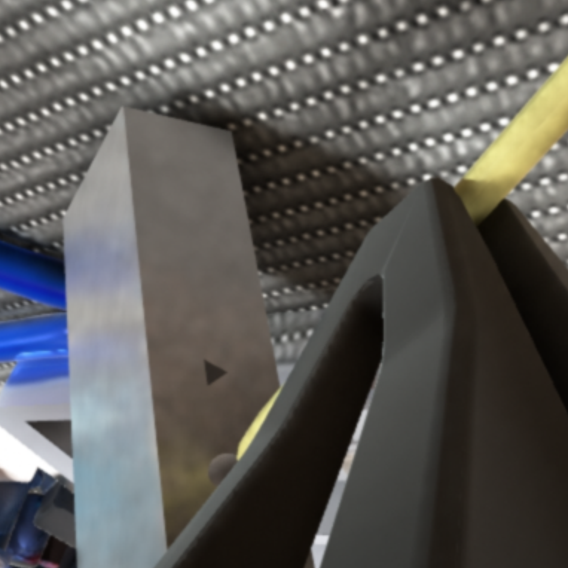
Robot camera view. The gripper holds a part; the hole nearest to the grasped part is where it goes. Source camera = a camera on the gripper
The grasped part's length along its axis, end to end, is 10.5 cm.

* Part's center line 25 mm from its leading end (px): (324, 365)
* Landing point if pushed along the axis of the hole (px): (227, 466)

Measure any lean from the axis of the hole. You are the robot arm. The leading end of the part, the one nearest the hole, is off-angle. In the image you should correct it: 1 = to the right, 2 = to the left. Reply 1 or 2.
1
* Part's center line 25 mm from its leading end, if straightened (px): (322, 406)
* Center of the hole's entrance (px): (227, 471)

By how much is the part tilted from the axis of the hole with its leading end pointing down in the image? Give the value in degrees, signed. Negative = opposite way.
16
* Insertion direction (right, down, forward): [-0.56, 0.50, 0.66]
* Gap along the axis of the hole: 4.8 mm

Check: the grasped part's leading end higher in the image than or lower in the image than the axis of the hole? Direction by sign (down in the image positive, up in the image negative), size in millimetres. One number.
-0.7
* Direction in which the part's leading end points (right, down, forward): [-0.56, 0.69, 0.46]
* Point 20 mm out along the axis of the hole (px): (287, 433)
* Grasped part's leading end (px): (240, 458)
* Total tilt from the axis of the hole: 16°
